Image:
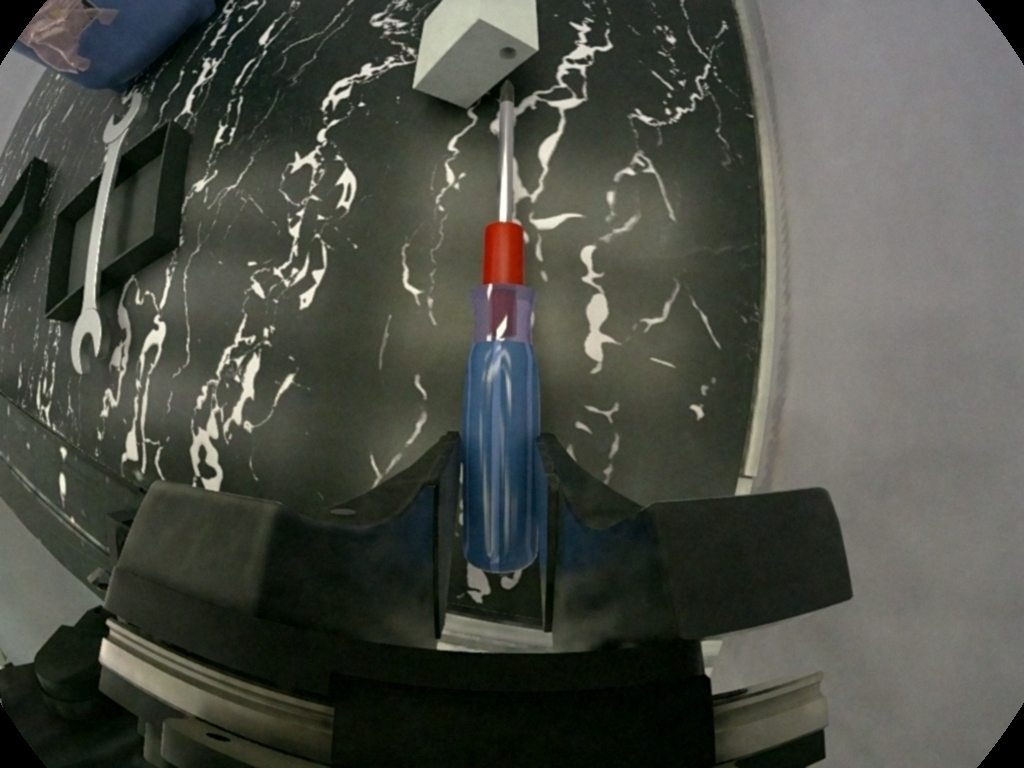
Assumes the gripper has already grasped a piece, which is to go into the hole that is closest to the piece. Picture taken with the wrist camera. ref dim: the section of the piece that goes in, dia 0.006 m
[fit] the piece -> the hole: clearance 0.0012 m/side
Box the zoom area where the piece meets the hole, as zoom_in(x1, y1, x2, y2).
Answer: zoom_in(450, 20, 560, 130)
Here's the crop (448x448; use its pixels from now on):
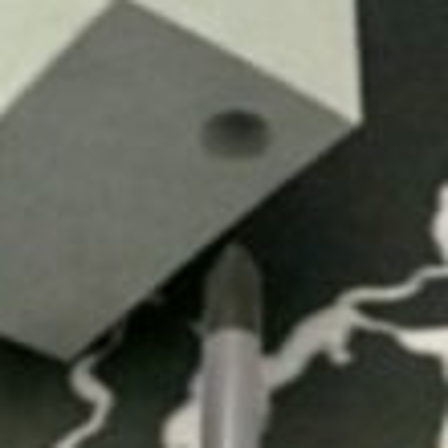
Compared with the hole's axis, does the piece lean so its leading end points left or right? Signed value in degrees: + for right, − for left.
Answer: +1
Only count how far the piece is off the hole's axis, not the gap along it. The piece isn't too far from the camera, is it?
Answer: Yes, it is.
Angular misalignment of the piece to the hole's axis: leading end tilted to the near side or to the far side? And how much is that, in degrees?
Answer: 0°
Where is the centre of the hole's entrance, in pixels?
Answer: (235, 135)
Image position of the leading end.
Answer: (234, 246)
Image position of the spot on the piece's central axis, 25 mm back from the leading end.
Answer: (230, 408)
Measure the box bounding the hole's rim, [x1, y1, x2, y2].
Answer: [198, 110, 273, 160]
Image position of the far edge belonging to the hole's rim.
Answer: (235, 161)
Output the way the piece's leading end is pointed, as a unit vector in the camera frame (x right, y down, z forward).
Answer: [0.01, -1.00, 0.05]
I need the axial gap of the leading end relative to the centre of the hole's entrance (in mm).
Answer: 14 mm
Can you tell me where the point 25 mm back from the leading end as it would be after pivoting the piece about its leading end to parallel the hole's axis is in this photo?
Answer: (233, 408)
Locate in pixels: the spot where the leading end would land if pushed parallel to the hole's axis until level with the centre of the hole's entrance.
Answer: (234, 167)
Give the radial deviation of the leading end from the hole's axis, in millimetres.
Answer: 5 mm
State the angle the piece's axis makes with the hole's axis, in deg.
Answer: 1°
